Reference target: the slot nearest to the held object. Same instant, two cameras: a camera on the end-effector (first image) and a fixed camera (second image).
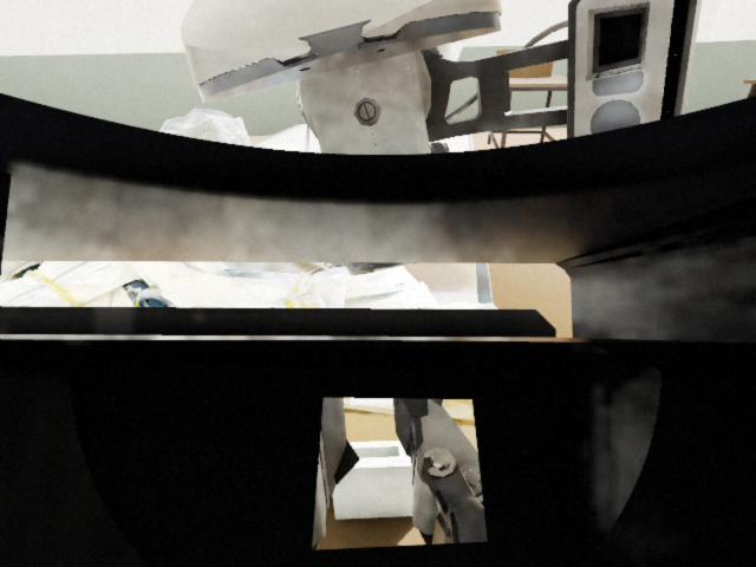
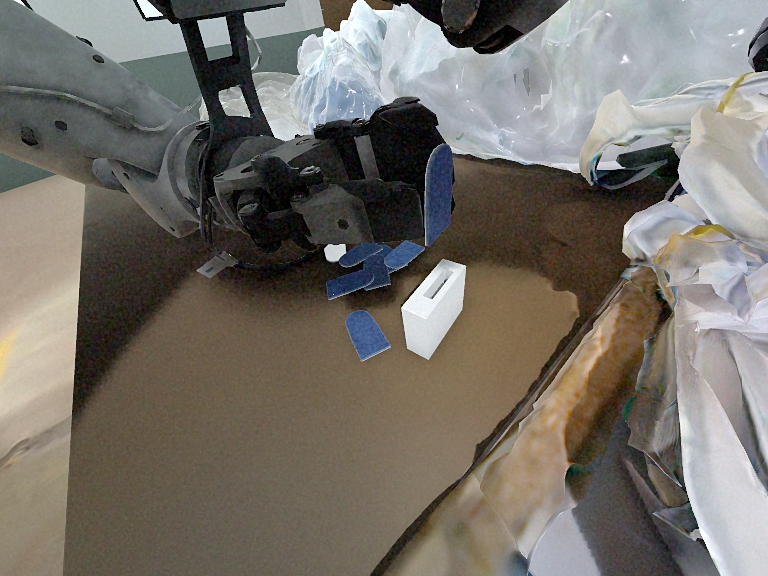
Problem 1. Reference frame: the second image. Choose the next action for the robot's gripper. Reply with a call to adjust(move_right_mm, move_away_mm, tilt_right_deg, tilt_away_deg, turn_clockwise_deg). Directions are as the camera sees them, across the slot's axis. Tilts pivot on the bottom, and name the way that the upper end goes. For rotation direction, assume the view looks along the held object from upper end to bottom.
adjust(0.2, 0.3, -1, 1, -1)
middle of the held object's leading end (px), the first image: x=372, y=403
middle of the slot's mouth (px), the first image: x=373, y=452
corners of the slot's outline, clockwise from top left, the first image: x=348, y=448, x=398, y=446, x=399, y=456, x=347, y=458
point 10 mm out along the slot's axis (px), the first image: x=373, y=437
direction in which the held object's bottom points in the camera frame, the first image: [0.01, 0.89, 0.46]
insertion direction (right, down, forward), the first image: [0.02, 0.88, 0.48]
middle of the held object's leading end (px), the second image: x=438, y=234
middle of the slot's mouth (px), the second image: x=438, y=283
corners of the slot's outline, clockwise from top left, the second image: x=444, y=268, x=453, y=272, x=432, y=299, x=422, y=295
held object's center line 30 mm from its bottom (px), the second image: x=439, y=166
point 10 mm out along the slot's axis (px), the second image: x=438, y=269
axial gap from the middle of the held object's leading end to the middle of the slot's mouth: 3.03 cm
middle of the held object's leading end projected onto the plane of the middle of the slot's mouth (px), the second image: x=438, y=283
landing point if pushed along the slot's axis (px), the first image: x=374, y=452
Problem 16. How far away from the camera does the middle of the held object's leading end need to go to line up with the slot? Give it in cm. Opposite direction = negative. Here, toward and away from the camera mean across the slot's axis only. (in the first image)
0.01
